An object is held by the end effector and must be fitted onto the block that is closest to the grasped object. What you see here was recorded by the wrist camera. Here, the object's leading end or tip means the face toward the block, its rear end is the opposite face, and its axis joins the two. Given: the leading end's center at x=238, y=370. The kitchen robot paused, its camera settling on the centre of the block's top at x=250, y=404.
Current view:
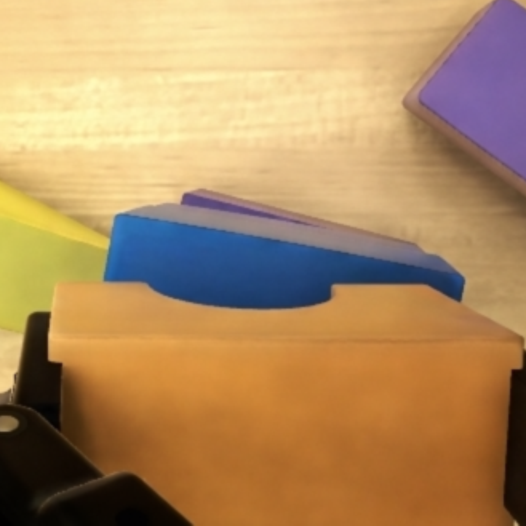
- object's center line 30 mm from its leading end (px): x=270, y=429
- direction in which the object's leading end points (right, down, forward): [0.01, -0.14, 0.99]
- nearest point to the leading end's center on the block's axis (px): x=245, y=427
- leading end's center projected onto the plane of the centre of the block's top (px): x=244, y=353
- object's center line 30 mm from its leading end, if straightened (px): x=223, y=413
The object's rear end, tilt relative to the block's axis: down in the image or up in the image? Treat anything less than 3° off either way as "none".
down
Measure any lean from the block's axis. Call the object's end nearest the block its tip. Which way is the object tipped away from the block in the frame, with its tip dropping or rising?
rising
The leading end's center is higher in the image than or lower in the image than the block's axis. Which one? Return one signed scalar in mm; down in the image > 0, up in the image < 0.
-12
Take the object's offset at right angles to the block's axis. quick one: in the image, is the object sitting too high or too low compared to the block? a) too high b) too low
a
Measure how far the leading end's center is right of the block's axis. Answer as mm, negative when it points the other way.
-2
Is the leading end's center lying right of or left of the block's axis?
left
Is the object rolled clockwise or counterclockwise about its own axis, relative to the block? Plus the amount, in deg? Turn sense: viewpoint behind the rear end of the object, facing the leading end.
counterclockwise, 8°
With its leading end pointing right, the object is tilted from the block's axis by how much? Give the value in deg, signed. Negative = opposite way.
-15
